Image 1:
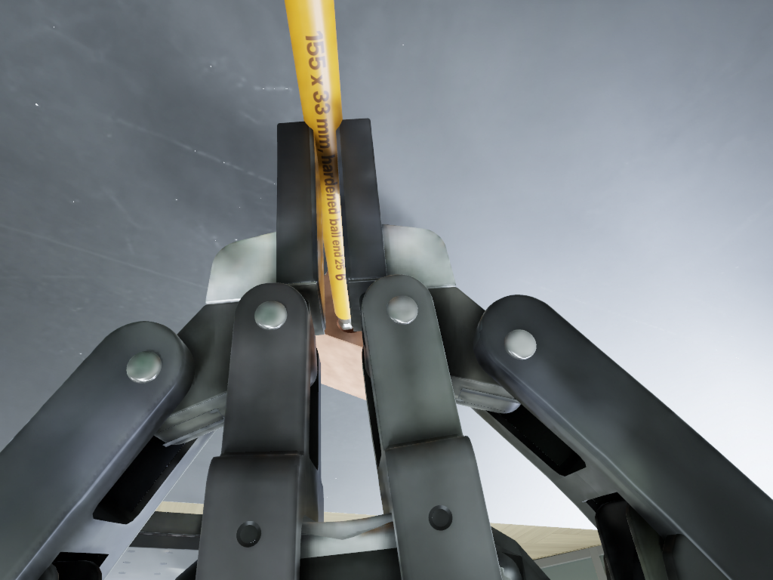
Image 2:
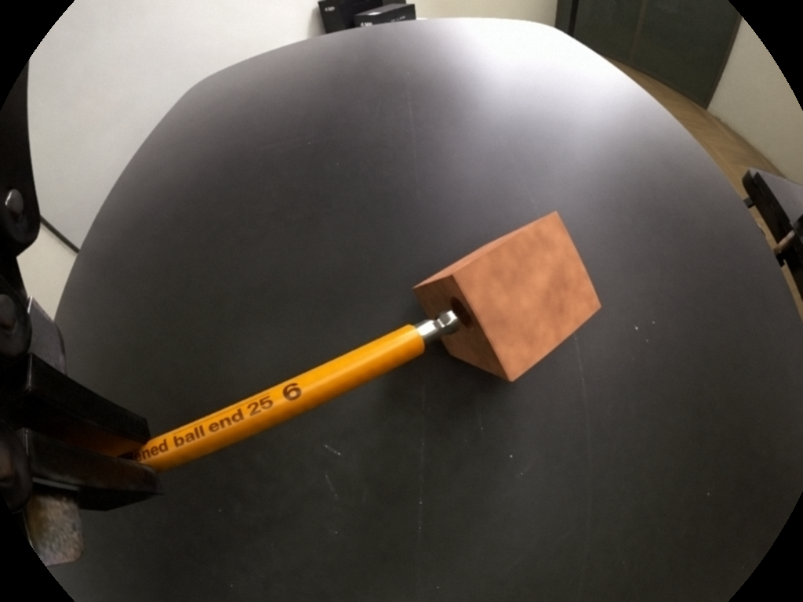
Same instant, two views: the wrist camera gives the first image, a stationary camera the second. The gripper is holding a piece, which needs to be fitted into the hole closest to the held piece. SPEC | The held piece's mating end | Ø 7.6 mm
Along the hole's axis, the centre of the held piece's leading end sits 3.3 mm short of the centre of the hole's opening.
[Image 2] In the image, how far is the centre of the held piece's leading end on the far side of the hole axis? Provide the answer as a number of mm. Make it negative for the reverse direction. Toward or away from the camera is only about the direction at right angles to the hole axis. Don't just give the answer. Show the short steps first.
Image 2: leading end at (454, 318), hole at (461, 313)
Image 1: leading end at (347, 323), hole at (351, 321)
Let g be the gap along the axis, d the offset away from image 2's camera, and s the offset downward in image 2
s ≈ 0.4 mm
In image 2 it looks 2.2 mm out along the axis: 0.96 g + 0.29 d = 2.2
In image 1 it looks -0.5 mm out along the axis: 0.62 g + 0.74 d + 0.25 s = -0.5
Solving: g = 3.4 mm, d = -3.7 mm
Answer: -3.7

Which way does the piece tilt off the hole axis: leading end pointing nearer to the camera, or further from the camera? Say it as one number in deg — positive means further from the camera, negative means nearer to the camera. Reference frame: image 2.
+14

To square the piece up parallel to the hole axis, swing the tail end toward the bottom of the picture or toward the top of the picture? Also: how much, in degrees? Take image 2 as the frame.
down, 5 deg
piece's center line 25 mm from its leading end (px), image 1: (343, 292)
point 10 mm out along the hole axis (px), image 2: (429, 333)
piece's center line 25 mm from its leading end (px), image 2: (365, 363)
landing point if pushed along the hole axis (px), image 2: (465, 312)
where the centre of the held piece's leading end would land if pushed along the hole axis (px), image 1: (347, 329)
